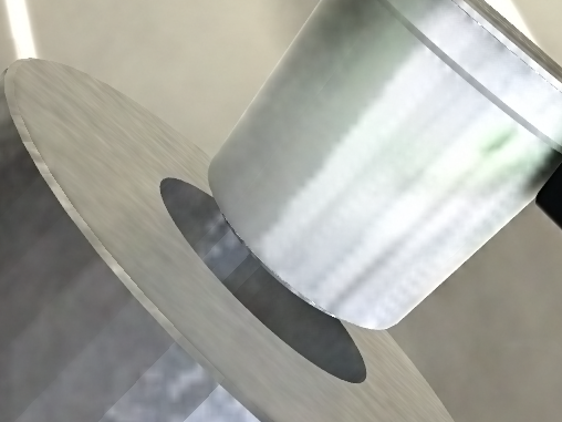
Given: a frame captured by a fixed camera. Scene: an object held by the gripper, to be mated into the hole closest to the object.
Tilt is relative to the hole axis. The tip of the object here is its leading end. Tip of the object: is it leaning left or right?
Right.
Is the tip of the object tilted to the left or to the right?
The tip is tilted to the right.
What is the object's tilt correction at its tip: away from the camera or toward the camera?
The tip needs 9° toward the camera.
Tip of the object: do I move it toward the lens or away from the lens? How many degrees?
Toward the lens, 9°
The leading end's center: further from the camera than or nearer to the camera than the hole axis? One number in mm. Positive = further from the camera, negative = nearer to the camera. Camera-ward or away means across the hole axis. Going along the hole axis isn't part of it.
0.6
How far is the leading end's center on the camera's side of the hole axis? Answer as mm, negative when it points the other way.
-0.6
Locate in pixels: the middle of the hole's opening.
x=265, y=276
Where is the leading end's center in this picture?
x=298, y=247
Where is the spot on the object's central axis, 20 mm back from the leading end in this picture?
x=384, y=147
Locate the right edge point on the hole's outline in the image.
x=366, y=376
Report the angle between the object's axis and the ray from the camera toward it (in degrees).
71
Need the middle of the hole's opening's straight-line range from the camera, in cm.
14.8 cm
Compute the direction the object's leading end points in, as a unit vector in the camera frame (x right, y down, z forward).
[-0.64, 0.75, 0.18]
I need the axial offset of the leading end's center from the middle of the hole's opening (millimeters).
6.3
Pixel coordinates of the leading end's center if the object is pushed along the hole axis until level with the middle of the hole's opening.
x=268, y=278
